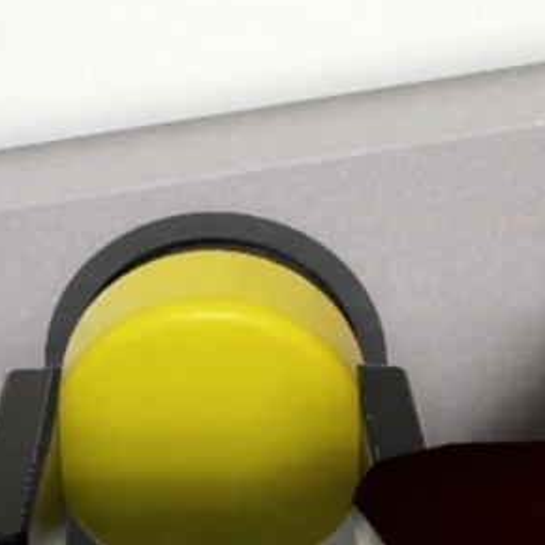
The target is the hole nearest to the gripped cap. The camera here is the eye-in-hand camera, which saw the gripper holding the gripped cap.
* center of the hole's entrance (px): (216, 366)
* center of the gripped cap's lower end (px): (214, 390)
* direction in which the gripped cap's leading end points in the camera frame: [-0.01, -0.34, 0.94]
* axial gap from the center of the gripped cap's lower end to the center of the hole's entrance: 30.4 mm
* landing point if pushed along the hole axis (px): (222, 284)

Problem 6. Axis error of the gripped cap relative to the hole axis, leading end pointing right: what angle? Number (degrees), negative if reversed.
+1

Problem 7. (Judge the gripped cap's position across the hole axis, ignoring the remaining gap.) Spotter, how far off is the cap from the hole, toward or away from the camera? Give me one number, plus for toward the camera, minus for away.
+14.1 mm

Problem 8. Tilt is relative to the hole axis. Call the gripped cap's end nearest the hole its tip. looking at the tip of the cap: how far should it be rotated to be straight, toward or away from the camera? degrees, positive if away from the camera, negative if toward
-4°
